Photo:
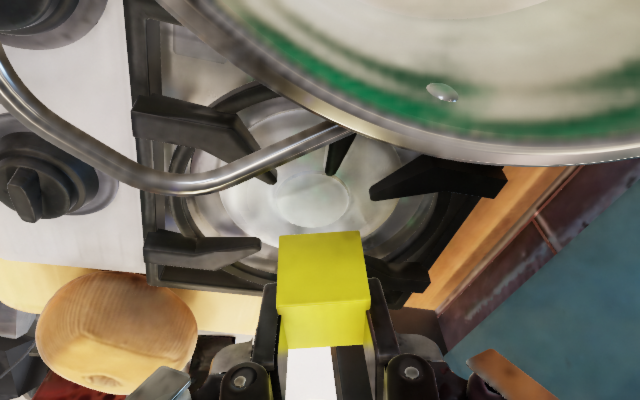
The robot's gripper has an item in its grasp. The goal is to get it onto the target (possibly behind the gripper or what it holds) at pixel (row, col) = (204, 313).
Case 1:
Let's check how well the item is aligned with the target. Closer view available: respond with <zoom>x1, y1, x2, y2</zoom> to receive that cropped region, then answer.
<zoom>190, 140, 420, 370</zoom>
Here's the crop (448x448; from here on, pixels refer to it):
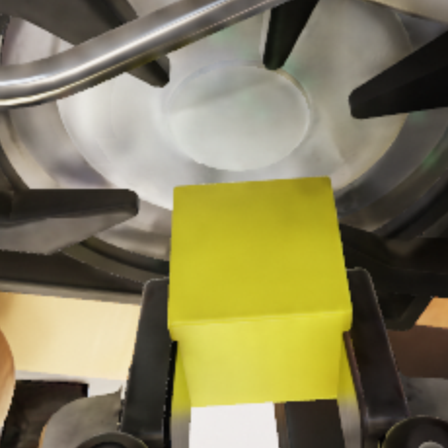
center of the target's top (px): (239, 126)
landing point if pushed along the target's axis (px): (248, 149)
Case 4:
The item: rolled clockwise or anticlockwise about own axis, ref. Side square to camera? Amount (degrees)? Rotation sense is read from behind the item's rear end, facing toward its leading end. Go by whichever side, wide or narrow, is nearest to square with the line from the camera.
anticlockwise, 0.5°
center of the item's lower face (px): (255, 228)
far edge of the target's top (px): (243, 173)
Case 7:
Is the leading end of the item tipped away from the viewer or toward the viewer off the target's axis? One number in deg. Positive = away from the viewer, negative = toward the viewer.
-0.9
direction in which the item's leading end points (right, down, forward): [-0.05, -0.69, 0.73]
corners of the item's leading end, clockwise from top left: (172, 184), (330, 173), (327, 266), (189, 275)
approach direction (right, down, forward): [-0.06, -0.67, 0.74]
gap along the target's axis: 22 mm
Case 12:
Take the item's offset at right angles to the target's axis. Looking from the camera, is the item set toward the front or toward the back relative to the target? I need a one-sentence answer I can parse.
It is set toward the back.
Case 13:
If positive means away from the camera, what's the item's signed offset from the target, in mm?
+7 mm
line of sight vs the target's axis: 43.2°
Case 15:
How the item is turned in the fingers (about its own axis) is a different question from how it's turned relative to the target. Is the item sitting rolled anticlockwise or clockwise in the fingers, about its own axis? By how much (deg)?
anticlockwise, 0.9°
